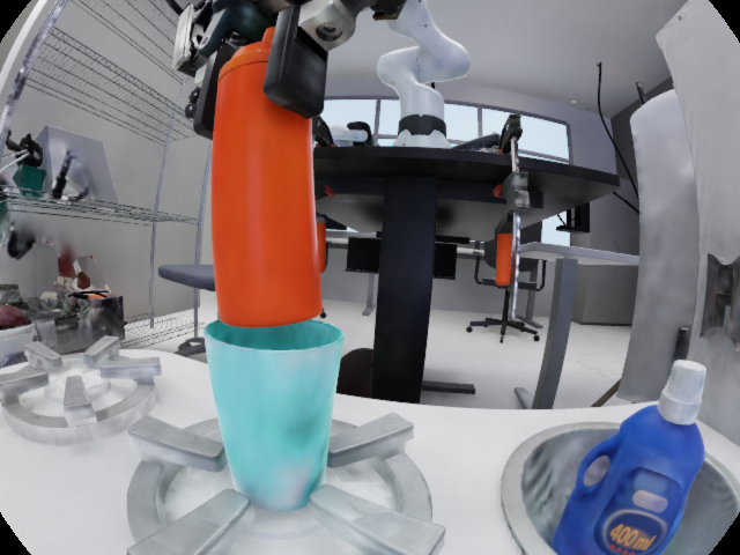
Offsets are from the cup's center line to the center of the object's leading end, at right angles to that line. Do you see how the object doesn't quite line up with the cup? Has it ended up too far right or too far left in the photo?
It's ended up too far left.
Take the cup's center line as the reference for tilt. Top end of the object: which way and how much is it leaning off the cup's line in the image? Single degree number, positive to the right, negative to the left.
-6.9°
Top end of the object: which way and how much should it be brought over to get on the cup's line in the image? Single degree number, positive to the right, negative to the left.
6.9°
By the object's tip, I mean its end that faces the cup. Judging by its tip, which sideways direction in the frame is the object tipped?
Right
